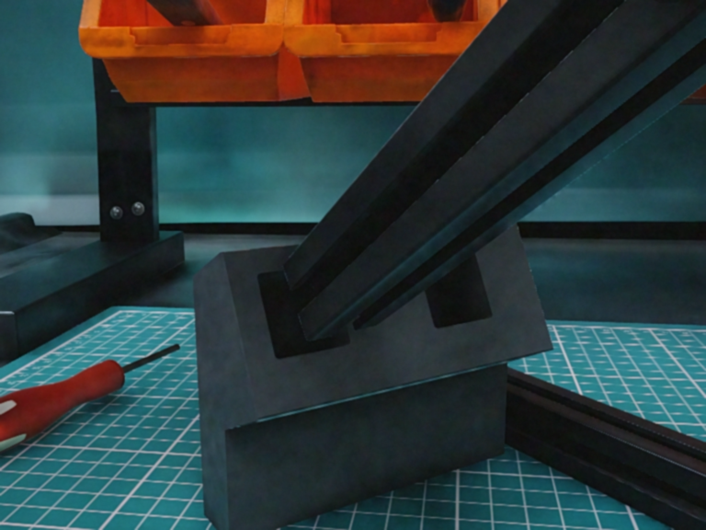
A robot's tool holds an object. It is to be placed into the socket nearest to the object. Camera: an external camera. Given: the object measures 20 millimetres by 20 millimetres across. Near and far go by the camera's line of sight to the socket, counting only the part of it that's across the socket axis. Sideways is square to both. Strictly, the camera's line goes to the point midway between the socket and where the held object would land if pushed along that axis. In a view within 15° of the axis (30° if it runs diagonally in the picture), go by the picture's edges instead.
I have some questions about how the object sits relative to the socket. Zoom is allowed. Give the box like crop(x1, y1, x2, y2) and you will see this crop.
crop(210, 50, 560, 400)
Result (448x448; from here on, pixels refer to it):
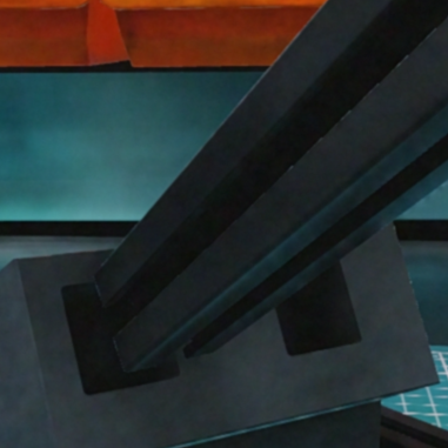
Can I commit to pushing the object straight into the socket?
No. Swing the object's rear end 7° down in the image, pivoting on its leading end. Then slide it straight in.
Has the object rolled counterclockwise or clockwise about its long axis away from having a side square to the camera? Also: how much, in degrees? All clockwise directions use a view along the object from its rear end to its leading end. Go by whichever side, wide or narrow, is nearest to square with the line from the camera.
clockwise, 28°
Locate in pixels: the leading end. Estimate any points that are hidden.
(155, 312)
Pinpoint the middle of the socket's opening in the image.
(121, 332)
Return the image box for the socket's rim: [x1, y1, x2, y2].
[59, 274, 181, 395]
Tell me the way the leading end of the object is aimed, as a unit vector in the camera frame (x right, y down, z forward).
[-0.40, 0.38, 0.84]
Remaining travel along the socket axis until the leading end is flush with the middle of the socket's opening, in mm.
15.1 mm
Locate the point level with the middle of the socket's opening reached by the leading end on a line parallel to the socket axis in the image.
(120, 331)
